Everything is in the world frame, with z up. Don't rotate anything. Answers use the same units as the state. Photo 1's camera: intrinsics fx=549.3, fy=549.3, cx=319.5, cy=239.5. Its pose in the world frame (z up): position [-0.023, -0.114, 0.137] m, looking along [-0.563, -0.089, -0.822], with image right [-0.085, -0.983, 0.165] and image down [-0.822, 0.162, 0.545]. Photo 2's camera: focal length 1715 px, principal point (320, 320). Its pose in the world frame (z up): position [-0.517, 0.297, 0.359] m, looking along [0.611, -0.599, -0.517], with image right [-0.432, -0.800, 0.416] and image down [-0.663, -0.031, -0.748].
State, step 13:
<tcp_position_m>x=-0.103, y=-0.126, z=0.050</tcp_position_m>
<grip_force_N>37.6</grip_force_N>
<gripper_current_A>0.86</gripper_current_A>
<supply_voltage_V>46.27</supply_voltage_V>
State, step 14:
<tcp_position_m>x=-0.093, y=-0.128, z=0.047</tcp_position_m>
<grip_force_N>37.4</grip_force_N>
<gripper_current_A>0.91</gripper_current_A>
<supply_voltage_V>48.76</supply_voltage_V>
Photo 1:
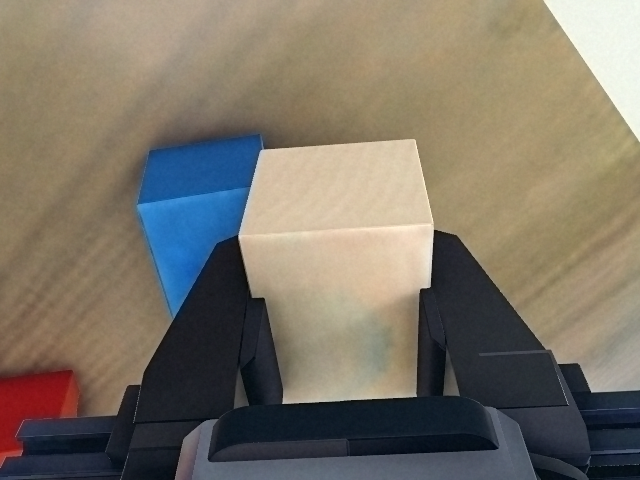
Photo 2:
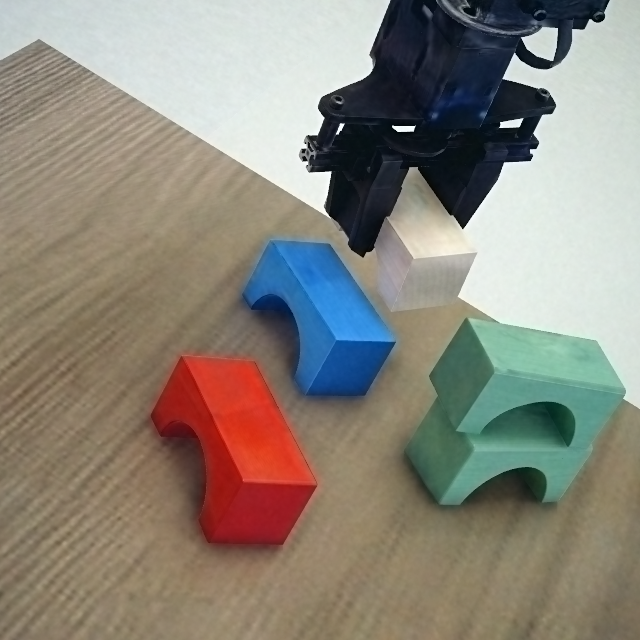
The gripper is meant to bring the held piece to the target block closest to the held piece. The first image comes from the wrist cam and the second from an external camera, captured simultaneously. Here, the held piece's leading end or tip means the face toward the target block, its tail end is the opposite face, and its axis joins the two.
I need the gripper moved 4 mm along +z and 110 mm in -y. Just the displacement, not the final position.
x=0.000, y=-0.110, z=0.004

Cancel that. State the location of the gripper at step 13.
x=-0.103, y=-0.126, z=0.050

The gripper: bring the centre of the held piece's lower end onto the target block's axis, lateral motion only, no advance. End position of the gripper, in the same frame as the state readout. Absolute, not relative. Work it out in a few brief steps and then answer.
Now at x=-0.093, y=-0.128, z=0.047
Move by x=-0.011, y=0.029, z=0.000
x: -0.093 - 0.011 = -0.104
y: -0.128 + 0.029 = -0.099
z: 0.047 + 0.000 = 0.047
So: x=-0.104, y=-0.099, z=0.047

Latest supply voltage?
48.76 V
